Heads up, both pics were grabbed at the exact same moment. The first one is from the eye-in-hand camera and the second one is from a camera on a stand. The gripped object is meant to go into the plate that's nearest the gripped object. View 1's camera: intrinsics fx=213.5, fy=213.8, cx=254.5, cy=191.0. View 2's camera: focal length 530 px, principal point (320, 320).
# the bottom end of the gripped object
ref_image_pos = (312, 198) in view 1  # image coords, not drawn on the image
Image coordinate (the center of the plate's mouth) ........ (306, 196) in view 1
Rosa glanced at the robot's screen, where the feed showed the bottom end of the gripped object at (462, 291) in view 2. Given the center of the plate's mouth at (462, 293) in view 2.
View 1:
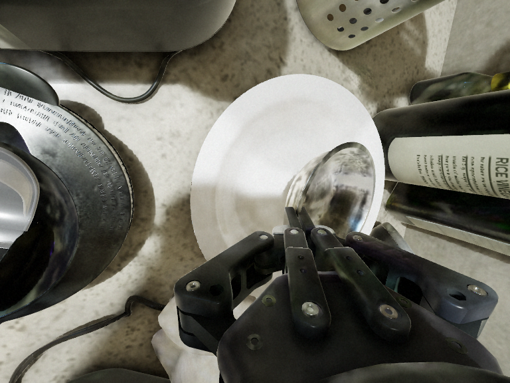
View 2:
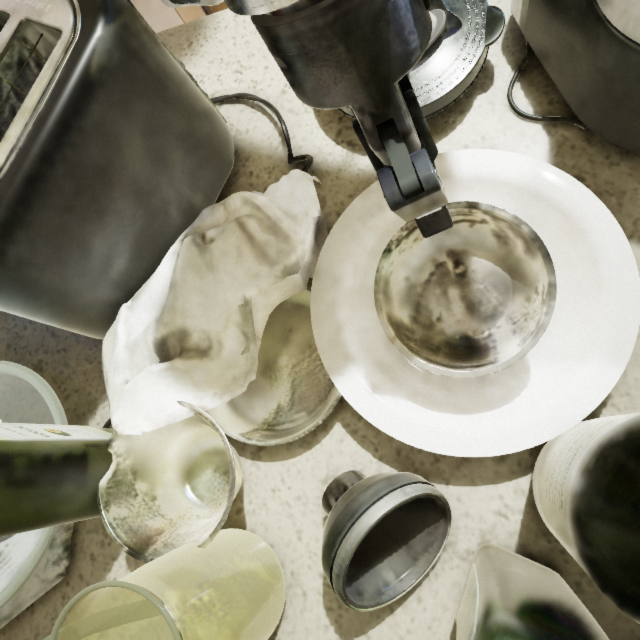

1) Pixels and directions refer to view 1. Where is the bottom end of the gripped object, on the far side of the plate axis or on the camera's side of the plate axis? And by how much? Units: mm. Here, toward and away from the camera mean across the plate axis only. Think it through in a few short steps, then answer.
View 1: leading end at (312, 198), plate at (306, 196)
View 2: leading end at (462, 291), plate at (462, 293)
Let g be the gap along the axis, d the offset away from view 1's camera, and s the offset downward in view 1
s ≈ -0.4 mm
In view 1 it looks 6.4 mm out along the axis: 0.62 g + 0.78 d = 6.4
In view 2 it looks 1.7 mm out along the axis: 0.26 g - 0.96 d + 0.12 s = 1.7
Solving: g = 9.4 mm, d = 0.7 mm
So: far side, 0.7 mm
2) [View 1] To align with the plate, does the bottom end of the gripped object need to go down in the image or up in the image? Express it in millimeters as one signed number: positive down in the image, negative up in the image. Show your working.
Leading end at (312, 198), plate at (306, 196)
Gap along the axis ≈ 9.4 mm
Pushed straight in, it lands at (307, 196)
Its miss has a component of 0.4 px up in the image
Scale that way ≈ 0.97 px/mm
Offset = 0.4 / 0.97 = 0.4 mm
So: 0.4
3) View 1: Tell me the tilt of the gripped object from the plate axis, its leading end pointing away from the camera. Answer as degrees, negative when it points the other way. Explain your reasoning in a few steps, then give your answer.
If it were straight, the gripped object would be seen about 40° from end-on
It's seen about 54° from end-on
Its rear end leans 54 - 40 = 14° away from the camera, so its leading end points towards the camera
So: -14
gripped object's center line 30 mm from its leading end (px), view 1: (339, 208)
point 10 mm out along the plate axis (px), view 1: (312, 198)
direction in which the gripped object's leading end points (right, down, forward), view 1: [-0.58, -0.26, 0.77]
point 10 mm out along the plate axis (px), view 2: (462, 289)
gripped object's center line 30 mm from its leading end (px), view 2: (460, 290)
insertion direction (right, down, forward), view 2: [0.27, 0.22, 0.94]
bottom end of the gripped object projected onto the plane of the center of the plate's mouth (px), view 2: (463, 294)
